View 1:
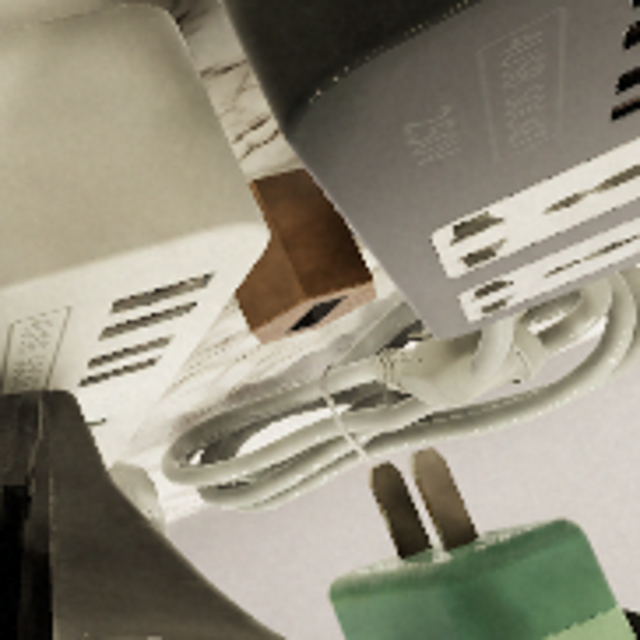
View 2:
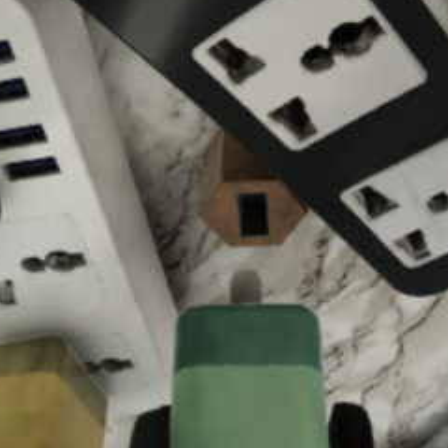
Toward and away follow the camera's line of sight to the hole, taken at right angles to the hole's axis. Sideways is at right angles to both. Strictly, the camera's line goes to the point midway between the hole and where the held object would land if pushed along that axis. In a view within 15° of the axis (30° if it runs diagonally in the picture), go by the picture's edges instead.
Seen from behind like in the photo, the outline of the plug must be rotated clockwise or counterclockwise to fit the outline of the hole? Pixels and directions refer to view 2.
counterclockwise
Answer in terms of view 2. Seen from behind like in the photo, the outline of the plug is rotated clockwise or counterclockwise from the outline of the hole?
clockwise
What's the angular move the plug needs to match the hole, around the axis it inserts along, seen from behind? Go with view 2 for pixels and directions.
4 degrees counterclockwise
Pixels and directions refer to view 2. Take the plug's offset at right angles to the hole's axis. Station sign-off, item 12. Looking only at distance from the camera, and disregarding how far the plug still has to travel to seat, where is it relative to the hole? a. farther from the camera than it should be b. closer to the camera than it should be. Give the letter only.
b
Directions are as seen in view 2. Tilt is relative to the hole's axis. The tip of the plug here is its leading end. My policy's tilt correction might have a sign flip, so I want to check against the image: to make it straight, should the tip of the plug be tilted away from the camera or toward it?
The tip should be tilted away from the camera.
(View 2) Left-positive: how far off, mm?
2 mm
